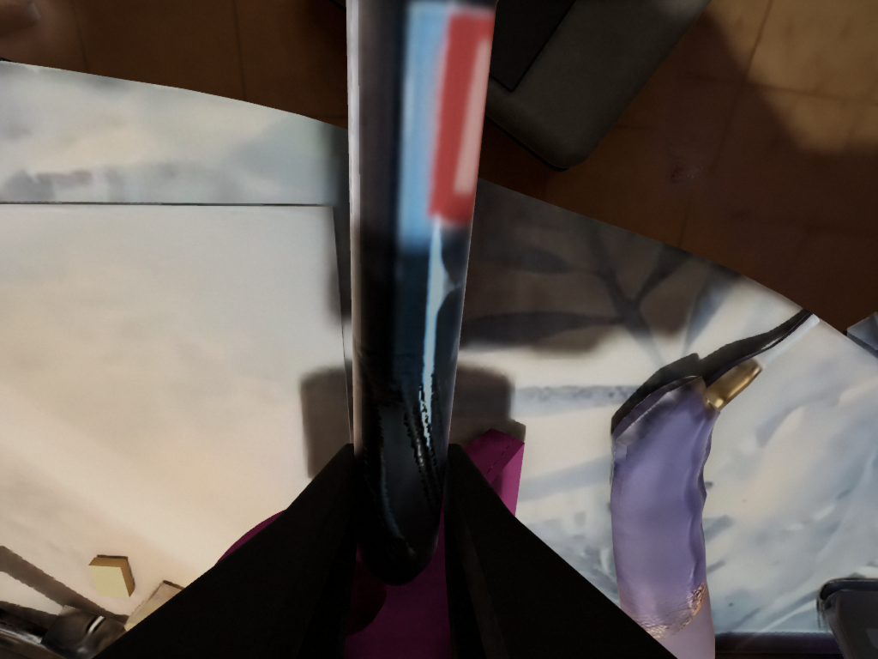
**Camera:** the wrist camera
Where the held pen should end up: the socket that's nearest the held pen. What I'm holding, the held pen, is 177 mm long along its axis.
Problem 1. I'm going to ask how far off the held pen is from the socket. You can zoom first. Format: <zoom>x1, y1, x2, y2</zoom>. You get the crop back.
<zoom>270, 229, 700, 659</zoom>
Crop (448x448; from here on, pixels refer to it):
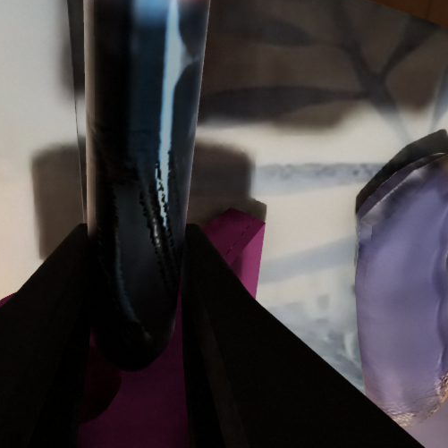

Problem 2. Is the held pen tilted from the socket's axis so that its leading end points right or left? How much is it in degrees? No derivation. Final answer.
1° left

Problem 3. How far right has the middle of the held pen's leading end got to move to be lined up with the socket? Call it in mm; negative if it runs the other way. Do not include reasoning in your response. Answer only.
-11.8

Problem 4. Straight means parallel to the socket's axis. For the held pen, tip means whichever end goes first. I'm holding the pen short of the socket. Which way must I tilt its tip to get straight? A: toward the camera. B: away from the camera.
A

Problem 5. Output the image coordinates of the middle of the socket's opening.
(77, 381)

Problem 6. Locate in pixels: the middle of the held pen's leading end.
(130, 342)

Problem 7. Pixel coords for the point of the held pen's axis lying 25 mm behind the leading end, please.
(132, 253)

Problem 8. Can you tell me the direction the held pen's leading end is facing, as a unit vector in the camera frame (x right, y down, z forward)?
[-0.05, 0.89, 0.46]

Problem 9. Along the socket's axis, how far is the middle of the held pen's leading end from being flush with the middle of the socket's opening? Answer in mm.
12.0 mm

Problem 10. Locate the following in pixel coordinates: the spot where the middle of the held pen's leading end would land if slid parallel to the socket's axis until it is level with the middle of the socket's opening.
(130, 380)

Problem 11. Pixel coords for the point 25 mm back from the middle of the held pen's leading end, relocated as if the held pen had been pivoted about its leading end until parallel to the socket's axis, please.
(131, 250)
